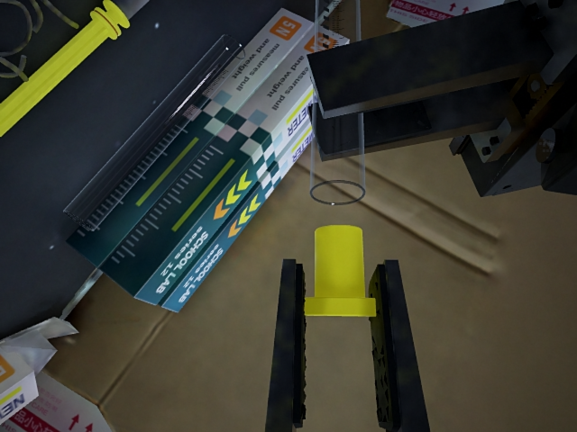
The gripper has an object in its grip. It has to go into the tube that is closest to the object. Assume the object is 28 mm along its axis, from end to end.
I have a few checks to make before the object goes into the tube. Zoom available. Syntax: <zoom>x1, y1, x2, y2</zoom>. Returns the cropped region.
<zoom>240, 140, 440, 340</zoom>
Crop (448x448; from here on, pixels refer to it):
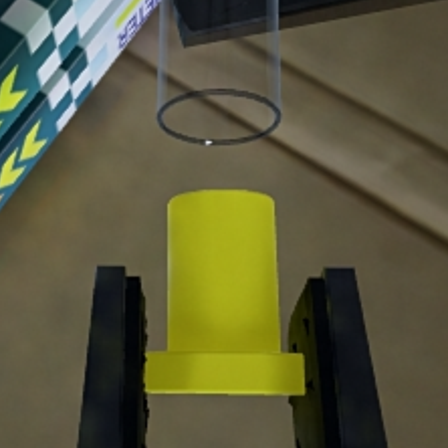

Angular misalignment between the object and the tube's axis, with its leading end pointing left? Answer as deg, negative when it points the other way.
+1

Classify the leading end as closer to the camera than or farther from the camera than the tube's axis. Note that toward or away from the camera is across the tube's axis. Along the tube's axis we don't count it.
farther

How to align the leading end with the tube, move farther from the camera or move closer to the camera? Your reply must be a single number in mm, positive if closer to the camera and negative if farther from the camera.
+5

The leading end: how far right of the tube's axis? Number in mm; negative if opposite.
0

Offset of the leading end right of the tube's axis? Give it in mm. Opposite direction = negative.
0

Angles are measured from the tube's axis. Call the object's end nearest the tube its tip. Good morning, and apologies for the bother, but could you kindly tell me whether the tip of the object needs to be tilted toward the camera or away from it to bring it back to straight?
Away

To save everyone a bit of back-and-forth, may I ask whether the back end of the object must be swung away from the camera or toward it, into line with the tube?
Toward

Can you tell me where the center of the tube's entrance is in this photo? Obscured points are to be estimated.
(218, 121)

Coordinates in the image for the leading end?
(220, 200)

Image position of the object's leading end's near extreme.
(220, 188)

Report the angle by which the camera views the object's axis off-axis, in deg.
77 degrees

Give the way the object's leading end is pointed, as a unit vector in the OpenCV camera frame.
[0.01, -0.97, 0.26]

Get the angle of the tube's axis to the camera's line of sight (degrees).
65 degrees

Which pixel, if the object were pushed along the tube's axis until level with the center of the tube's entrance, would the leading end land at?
(220, 135)
